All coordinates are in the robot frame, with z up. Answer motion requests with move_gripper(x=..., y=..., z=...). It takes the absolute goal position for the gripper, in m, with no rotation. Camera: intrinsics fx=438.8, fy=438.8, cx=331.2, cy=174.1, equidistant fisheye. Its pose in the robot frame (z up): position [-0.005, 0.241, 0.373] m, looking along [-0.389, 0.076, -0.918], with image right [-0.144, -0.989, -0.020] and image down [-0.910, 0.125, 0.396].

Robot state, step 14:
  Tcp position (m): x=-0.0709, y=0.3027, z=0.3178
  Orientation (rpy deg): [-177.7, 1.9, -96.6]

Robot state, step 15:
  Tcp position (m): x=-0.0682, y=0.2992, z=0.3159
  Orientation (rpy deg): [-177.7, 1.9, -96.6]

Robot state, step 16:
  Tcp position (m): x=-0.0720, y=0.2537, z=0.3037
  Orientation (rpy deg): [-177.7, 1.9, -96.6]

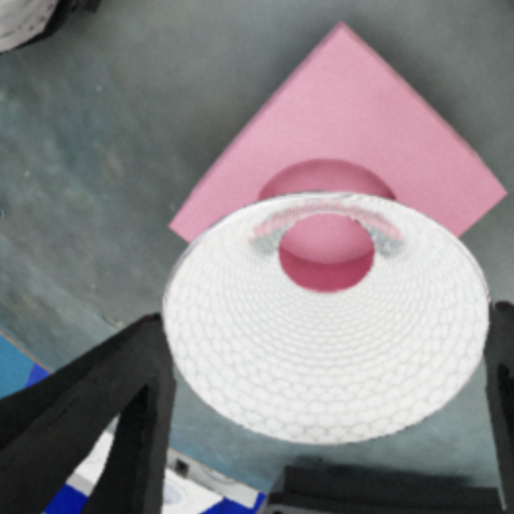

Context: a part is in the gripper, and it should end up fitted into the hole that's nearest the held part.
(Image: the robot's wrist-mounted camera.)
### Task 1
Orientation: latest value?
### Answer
[-177.7, 1.9, -96.6]
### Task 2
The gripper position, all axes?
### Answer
x=-0.0720, y=0.2537, z=0.3037
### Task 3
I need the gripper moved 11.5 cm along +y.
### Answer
move_gripper(x=-0.0720, y=0.3687, z=0.3037)
